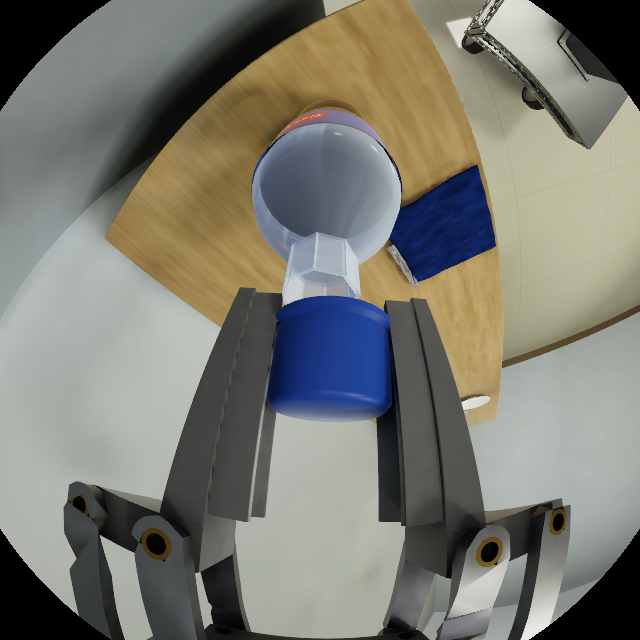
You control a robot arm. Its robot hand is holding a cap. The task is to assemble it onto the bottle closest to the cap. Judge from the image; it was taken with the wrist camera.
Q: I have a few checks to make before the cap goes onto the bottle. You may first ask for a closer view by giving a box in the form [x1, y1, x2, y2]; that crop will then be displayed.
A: [200, 180, 500, 480]
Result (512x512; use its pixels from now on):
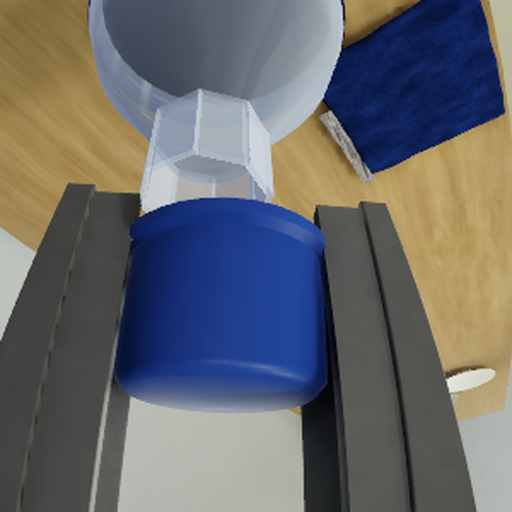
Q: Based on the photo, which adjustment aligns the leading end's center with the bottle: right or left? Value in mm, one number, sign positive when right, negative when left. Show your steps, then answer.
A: Leading end at [225, 258], bottle at [203, 200]
Gap along the axis ≈ 18.9 mm
Pushed straight on, it lands at [227, 176]
Its miss has a component of 22.1 px right
Scale that way ≈ 5.1 px/mm
Offset = 22.1 / 5.1 = 4.3 mm
=> -4.3
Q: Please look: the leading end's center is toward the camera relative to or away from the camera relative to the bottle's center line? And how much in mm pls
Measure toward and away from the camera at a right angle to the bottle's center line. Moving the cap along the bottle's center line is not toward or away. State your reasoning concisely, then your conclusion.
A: Leading end at [225, 258], bottle at [203, 200]
Gap along the axis ≈ 18.9 mm
Pushed straight on, it lands at [227, 176]
Its miss has a component of 24.5 px toward the camera
Scale that way ≈ 3.5 px/mm
Offset = 24.5 / 3.5 = 7.0 mm
=> toward, 7.0 mm
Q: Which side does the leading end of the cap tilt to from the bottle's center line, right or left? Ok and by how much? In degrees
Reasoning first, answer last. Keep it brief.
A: Leading end at [225, 258]
20 mm back along its center line: [220, 379]
If it were straight, that would be at [221, 374]
The difference has a component of 0.4 px left
At about 6.97 px/mm, that's 0.4 / 6.97 = 0.1 mm
Its back end leans asin(0.1 / 20) = 0° that way
=> 0 degrees
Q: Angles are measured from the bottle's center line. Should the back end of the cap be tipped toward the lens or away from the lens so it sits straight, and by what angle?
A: Toward the lens, 6°
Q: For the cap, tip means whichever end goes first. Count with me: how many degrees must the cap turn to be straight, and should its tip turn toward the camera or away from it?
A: 6 degrees, away from the camera.
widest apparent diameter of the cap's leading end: 207 px
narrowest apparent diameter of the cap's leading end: 102 px
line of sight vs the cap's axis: 62 degrees
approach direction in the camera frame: [0.05, -0.80, 0.60]
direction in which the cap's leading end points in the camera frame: [0.05, -0.86, 0.51]
